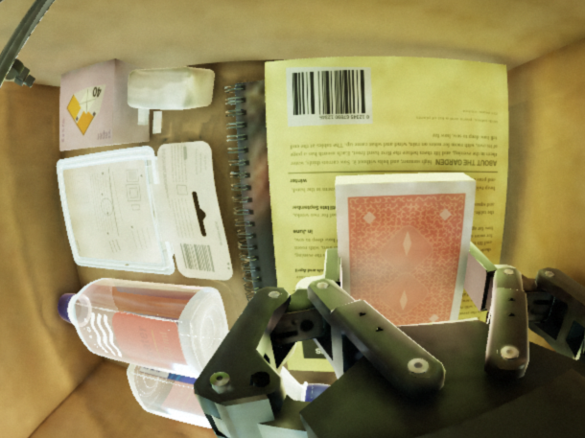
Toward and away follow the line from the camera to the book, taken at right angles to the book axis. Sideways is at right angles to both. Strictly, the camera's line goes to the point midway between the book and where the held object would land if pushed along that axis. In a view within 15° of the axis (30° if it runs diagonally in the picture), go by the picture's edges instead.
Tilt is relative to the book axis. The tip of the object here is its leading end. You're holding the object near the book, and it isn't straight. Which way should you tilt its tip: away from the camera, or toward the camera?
away
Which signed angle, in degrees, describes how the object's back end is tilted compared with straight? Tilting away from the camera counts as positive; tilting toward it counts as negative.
+5°
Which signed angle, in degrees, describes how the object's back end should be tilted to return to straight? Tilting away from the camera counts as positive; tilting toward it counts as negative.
-5°
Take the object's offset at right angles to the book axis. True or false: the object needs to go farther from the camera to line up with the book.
False
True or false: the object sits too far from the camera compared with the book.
True
